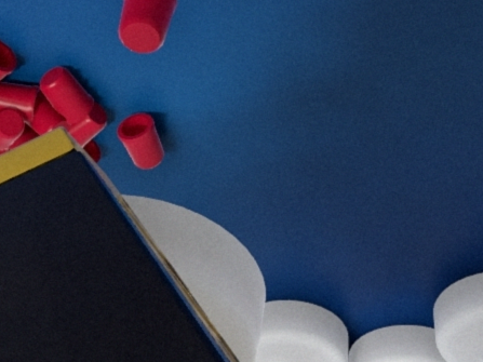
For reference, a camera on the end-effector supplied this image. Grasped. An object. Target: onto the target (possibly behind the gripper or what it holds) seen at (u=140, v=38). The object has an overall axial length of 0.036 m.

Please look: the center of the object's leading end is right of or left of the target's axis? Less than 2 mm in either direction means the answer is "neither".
right
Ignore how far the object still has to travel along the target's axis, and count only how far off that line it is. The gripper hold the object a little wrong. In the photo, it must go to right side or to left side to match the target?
Left side
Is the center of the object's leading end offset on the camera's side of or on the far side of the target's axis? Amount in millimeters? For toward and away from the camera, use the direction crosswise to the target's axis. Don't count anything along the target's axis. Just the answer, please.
far side, 8 mm
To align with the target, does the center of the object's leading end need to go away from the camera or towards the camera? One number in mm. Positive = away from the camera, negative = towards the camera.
-8
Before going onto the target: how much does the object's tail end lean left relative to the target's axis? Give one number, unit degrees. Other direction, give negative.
3
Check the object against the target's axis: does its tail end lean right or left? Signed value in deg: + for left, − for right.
3
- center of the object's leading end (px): (141, 279)
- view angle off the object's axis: 54 deg
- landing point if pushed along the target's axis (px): (178, 89)
